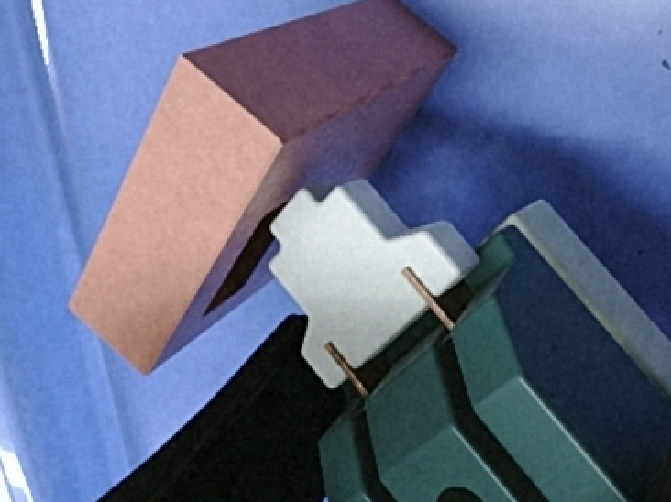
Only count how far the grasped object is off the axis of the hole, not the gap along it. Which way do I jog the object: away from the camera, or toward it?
away

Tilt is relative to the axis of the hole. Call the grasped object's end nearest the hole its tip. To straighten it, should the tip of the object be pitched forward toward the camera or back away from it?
The tip should be pitched forward toward the camera.

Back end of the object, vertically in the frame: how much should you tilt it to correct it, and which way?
10°, up

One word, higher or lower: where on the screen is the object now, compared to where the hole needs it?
higher
